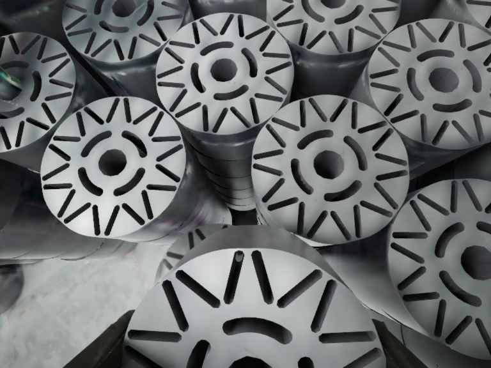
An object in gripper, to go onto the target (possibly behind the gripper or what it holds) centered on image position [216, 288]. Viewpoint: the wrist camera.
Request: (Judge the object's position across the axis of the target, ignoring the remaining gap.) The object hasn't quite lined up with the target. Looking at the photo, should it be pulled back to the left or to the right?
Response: It should be pulled back to the left.

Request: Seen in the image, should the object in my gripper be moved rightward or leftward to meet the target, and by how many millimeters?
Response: Leftward, 22 mm

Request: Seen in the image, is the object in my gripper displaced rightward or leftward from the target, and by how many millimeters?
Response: Rightward, 22 mm

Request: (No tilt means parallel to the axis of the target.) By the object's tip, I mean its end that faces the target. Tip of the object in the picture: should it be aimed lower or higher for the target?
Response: lower

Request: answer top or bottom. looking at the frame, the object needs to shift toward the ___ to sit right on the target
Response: top

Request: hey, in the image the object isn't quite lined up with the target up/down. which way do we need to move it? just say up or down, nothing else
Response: up
